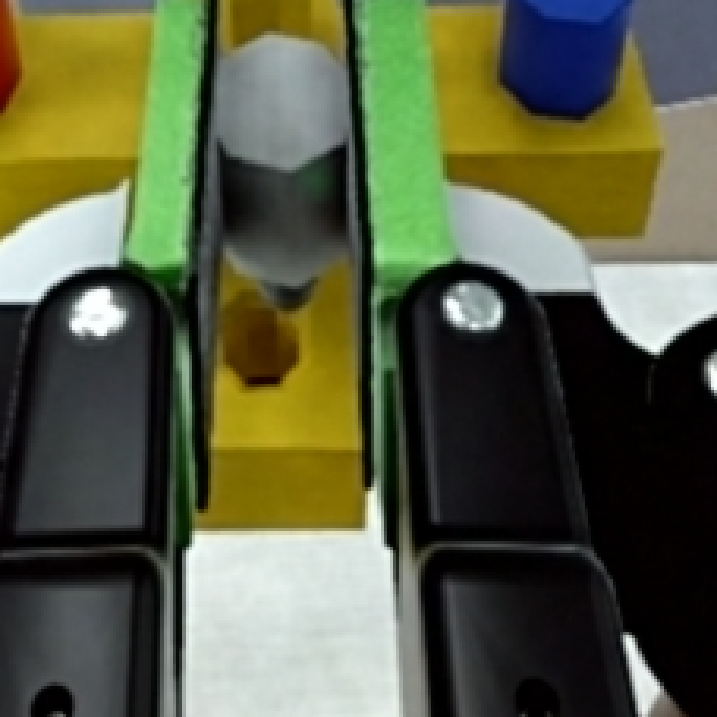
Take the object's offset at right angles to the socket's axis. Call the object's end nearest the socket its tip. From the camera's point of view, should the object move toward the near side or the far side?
Toward the near side.
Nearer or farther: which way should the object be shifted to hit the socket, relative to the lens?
Nearer
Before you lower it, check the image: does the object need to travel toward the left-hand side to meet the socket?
Yes
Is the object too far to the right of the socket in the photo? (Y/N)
Y
